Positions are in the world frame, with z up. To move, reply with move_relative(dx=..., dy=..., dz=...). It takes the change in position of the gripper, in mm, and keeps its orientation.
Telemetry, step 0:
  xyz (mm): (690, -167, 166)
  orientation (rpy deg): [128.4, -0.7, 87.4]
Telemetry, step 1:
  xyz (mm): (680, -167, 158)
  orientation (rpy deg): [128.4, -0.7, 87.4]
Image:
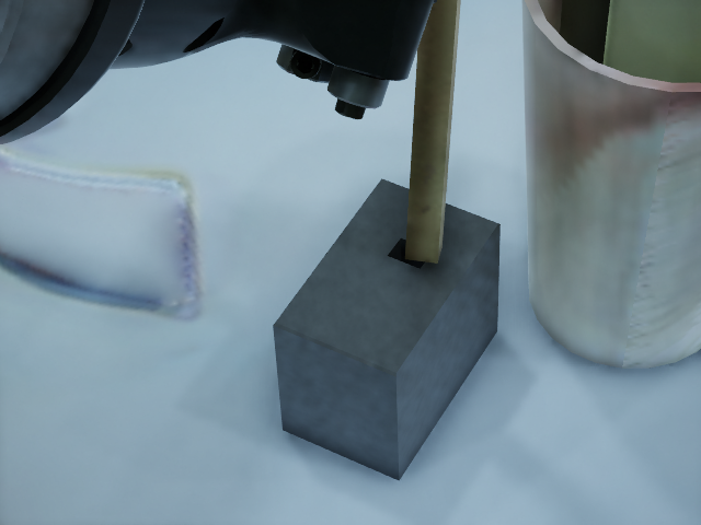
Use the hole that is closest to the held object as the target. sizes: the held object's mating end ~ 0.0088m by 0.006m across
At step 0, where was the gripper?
(690, -167, 166)
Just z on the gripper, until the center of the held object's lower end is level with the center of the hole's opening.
move_relative(dx=0, dy=0, dz=-2)
